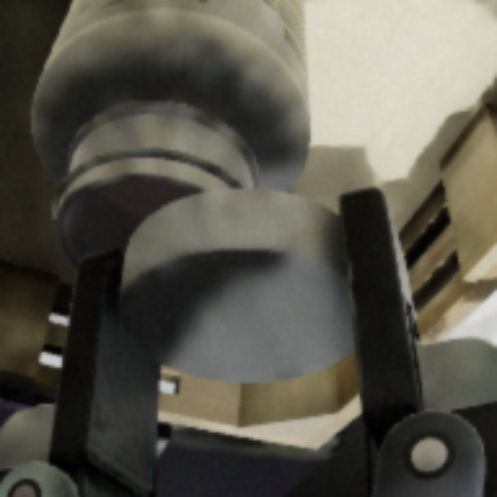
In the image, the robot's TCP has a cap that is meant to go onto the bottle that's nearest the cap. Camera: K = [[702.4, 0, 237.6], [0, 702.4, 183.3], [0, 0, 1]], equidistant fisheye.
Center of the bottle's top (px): (151, 244)
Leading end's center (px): (246, 270)
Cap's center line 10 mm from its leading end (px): (245, 321)
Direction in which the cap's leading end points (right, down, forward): [0.03, -0.72, 0.69]
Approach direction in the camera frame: [0.05, -0.71, 0.70]
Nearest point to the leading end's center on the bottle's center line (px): (146, 271)
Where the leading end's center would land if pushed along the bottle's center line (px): (247, 242)
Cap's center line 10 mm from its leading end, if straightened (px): (243, 320)
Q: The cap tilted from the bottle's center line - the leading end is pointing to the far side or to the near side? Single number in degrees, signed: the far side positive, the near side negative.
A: -1
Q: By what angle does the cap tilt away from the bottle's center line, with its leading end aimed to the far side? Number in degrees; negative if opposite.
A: -1
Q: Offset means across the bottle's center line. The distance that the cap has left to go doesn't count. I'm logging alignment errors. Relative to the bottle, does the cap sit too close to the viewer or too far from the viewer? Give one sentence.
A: It sits too close to the viewer.
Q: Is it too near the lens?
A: Yes
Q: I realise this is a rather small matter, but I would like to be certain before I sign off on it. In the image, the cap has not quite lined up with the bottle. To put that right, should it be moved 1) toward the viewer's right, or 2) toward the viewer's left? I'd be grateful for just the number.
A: 2
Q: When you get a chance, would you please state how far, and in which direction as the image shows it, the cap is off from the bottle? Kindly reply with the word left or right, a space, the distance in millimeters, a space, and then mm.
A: right 16.7 mm
